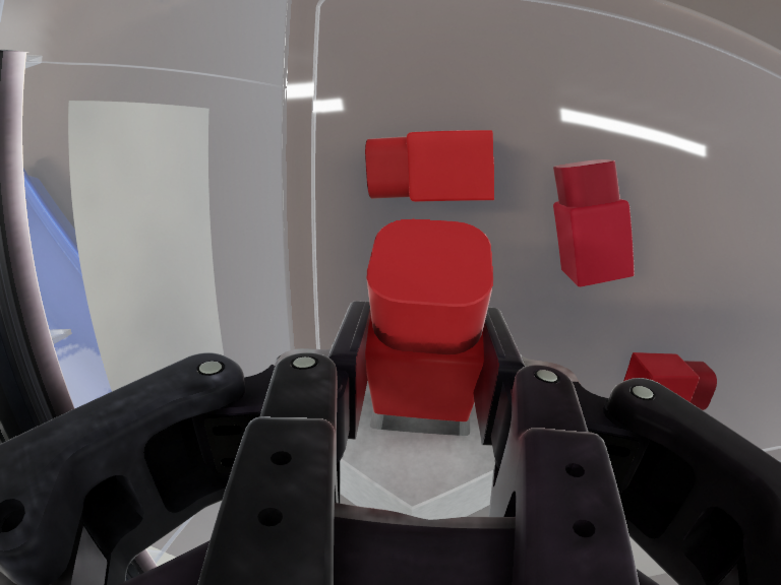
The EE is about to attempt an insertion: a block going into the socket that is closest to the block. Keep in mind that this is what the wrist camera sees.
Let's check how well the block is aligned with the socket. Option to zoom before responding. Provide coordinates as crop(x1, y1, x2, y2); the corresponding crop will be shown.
crop(200, 200, 580, 580)
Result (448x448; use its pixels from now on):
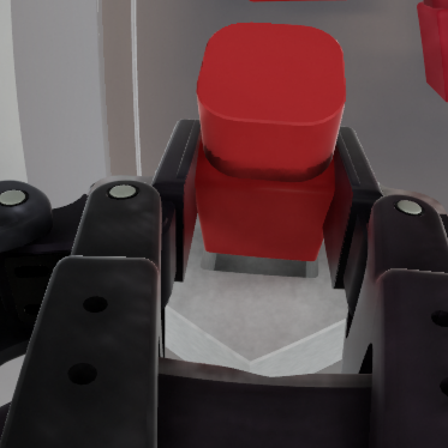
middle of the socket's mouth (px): x=263, y=227
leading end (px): x=265, y=209
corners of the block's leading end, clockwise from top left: x=219, y=161, x=319, y=169, x=316, y=262, x=203, y=252
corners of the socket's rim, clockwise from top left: x=215, y=183, x=317, y=190, x=318, y=278, x=199, y=269
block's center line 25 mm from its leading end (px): x=268, y=160
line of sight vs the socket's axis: 37°
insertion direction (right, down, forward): [0.02, 0.78, 0.62]
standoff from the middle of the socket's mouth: 9 mm
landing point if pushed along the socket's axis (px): x=264, y=226
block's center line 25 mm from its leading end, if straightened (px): x=269, y=148
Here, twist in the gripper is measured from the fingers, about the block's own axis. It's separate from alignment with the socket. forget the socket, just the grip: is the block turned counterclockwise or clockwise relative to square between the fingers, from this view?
clockwise
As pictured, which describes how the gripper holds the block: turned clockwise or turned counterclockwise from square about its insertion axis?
It's held turned clockwise from square.
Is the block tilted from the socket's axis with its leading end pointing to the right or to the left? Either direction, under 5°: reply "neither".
neither
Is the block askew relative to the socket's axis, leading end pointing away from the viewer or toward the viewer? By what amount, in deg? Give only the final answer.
10° away
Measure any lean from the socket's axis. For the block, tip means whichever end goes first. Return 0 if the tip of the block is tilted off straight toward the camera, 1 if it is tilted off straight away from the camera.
1
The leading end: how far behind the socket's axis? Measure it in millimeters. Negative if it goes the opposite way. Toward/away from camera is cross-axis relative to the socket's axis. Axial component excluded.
0
